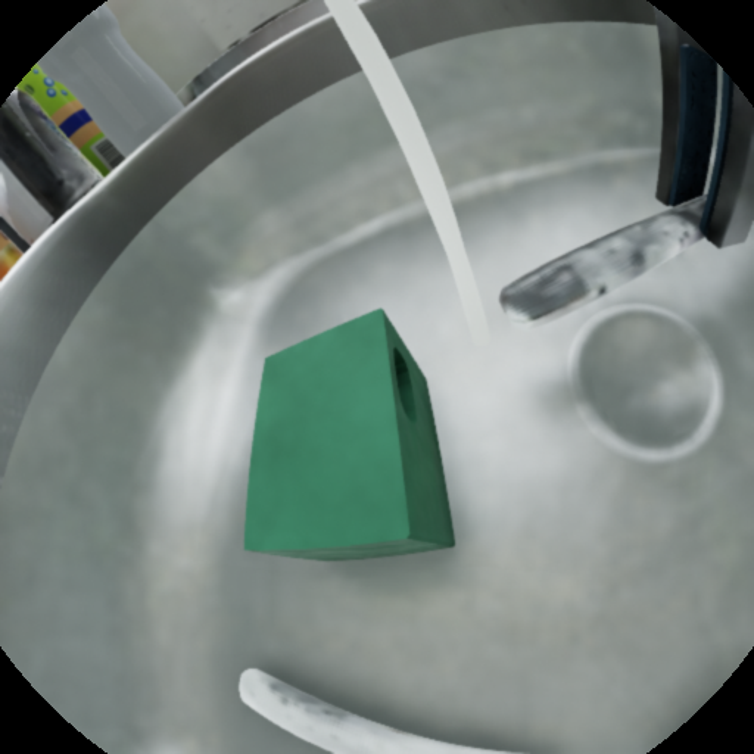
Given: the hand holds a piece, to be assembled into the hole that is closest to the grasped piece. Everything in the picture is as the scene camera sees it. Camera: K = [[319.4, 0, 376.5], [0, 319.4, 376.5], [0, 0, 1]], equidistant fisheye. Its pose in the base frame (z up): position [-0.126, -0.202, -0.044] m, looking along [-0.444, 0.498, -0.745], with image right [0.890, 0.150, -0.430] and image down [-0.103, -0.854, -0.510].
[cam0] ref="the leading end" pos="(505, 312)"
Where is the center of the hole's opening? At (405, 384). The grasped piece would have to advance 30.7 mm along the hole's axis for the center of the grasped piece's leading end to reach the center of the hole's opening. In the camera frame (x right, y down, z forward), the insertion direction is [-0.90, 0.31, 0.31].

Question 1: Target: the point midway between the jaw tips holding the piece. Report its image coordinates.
(701, 216)
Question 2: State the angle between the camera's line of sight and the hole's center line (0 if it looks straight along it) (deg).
76°
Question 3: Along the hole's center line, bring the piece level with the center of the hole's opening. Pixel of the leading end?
(400, 350)
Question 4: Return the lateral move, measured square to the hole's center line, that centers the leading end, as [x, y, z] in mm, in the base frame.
[2.9, -11.5, 0.3]
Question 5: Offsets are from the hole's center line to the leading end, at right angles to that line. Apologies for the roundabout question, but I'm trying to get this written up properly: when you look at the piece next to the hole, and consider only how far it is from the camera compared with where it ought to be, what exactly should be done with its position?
Move it closer to the camera
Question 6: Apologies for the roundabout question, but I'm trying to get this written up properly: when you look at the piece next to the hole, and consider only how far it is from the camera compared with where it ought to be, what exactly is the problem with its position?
It's too far from the camera
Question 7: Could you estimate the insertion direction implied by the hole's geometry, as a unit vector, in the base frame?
[-0.97, -0.25, 0.00]
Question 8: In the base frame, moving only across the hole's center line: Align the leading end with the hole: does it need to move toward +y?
No
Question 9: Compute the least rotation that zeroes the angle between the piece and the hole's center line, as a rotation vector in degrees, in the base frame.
[-1, 5, -4]
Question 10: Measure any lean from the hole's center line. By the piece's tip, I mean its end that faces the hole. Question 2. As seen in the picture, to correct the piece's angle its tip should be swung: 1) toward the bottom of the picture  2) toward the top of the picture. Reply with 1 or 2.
2
